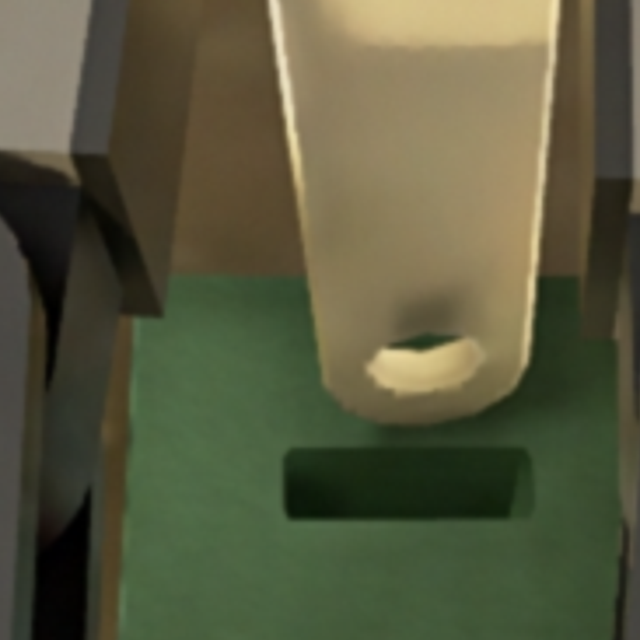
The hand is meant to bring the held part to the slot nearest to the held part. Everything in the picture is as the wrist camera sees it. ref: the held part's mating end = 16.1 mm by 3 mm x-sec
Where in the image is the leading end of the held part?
(425, 408)
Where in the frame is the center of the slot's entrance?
(408, 483)
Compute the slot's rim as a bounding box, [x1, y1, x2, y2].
[282, 446, 536, 520]
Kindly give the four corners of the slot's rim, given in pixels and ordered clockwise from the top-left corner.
(282, 447), (531, 446), (536, 519), (282, 520)
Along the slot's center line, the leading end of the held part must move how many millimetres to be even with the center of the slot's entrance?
1.3 mm
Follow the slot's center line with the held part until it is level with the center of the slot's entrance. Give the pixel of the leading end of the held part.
(424, 416)
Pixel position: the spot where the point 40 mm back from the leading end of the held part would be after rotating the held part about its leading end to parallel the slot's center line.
(466, 117)
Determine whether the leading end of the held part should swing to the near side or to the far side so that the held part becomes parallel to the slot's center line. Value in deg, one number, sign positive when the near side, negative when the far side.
0.0
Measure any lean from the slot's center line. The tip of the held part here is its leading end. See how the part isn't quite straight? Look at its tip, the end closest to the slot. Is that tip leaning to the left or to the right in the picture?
Right
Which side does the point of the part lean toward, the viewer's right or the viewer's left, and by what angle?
The viewer's right, 4.5°
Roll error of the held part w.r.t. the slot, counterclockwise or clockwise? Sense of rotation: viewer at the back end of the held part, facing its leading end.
Counterclockwise
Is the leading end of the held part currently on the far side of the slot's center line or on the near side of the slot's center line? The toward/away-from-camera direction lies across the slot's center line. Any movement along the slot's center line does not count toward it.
Far side
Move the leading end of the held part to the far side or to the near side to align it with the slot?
Near side
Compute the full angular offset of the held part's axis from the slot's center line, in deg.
4.5 degrees
